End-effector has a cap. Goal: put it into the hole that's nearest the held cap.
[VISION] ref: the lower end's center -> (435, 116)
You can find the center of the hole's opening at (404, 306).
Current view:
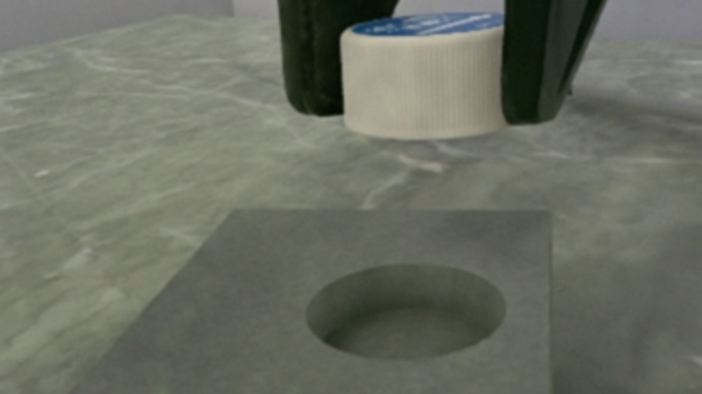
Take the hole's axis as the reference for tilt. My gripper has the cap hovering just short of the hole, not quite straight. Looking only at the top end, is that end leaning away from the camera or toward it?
Away from the camera.
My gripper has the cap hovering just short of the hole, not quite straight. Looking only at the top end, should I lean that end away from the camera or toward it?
Toward the camera.
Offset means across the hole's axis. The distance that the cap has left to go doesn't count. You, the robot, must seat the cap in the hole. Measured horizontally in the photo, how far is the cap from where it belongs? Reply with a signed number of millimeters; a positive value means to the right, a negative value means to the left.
+6.5 mm
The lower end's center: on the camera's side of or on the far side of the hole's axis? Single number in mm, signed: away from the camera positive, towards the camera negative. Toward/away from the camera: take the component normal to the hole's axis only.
16.6
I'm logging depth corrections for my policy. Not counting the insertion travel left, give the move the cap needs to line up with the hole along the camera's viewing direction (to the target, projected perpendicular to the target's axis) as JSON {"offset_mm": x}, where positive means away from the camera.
{"offset_mm": -16.6}
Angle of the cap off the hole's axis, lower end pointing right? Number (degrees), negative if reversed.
-1
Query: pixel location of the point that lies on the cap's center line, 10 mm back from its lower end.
(433, 54)
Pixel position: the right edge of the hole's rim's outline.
(506, 302)
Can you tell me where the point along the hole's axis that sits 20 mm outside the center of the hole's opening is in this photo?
(397, 187)
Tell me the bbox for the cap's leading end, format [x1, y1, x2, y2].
[344, 96, 530, 140]
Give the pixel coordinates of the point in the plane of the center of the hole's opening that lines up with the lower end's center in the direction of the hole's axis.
(441, 259)
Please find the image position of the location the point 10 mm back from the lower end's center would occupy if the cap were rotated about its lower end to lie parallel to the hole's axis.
(433, 55)
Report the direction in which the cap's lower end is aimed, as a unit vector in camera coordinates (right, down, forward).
[0.08, 0.93, 0.35]
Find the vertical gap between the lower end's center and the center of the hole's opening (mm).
25.8
